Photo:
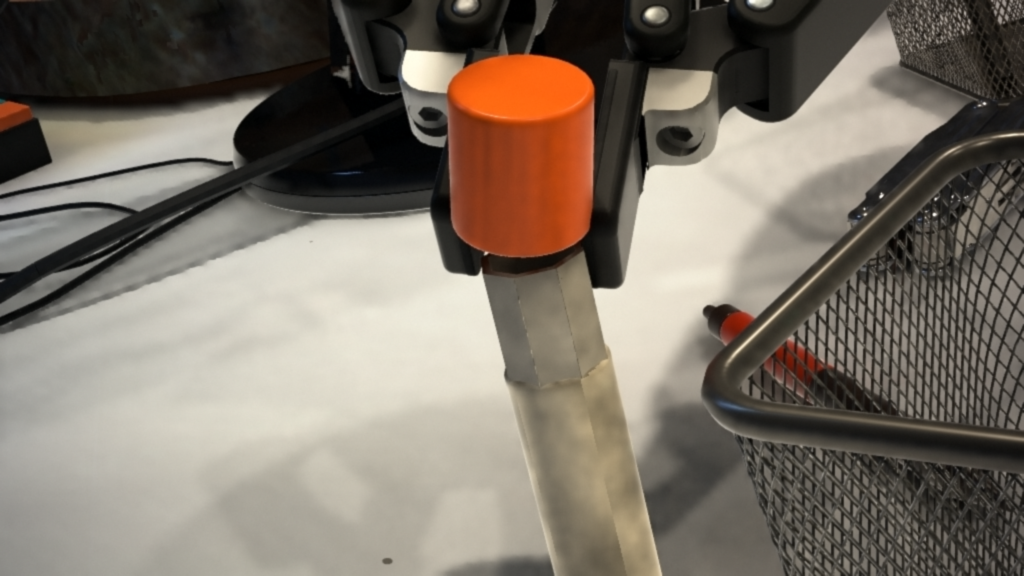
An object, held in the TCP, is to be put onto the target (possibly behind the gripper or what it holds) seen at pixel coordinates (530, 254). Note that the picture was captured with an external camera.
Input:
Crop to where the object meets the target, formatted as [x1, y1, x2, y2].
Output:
[330, 60, 680, 410]
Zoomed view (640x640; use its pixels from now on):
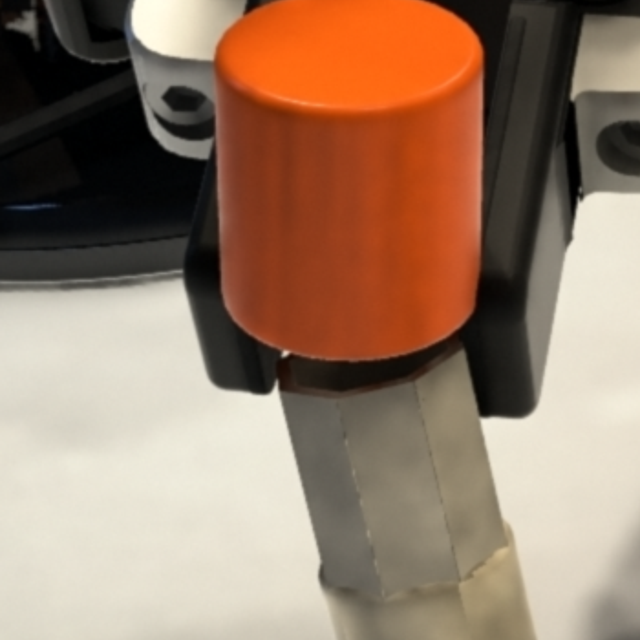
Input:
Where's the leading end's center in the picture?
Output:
(351, 295)
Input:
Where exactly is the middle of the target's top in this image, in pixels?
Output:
(367, 354)
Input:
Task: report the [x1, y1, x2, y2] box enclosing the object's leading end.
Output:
[222, 230, 479, 365]
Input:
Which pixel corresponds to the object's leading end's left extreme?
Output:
(222, 305)
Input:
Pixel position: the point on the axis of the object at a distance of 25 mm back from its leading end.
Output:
(348, 60)
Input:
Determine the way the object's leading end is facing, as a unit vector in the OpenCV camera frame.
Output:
[0.01, 0.83, 0.55]
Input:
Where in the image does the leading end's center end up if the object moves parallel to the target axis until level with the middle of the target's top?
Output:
(364, 354)
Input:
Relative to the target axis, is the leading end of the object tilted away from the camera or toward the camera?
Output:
away
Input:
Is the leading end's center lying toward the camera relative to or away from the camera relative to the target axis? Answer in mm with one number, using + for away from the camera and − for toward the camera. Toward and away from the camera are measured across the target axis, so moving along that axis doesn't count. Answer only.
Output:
+0.2
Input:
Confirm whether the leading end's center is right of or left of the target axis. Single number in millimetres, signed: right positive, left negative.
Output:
-0.2
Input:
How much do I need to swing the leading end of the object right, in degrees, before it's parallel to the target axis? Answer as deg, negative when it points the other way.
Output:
+10.7
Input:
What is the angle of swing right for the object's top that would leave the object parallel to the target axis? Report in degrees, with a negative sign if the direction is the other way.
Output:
-10.7
